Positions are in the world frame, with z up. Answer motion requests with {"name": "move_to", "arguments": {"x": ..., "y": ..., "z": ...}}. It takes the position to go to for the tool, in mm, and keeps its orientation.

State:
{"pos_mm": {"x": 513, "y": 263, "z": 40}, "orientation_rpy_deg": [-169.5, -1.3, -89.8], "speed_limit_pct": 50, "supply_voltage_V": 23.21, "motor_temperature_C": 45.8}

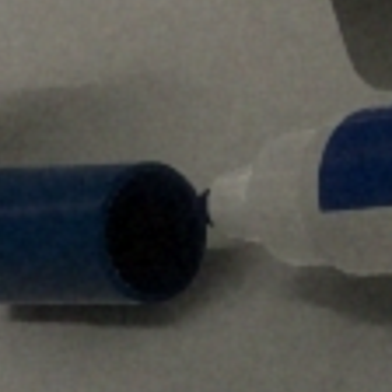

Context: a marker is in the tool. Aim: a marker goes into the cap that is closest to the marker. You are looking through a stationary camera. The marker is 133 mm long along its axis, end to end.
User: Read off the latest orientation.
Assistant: [-169.5, -1.3, -89.8]
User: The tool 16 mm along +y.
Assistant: {"name": "move_to", "arguments": {"x": 513, "y": 279, "z": 40}}
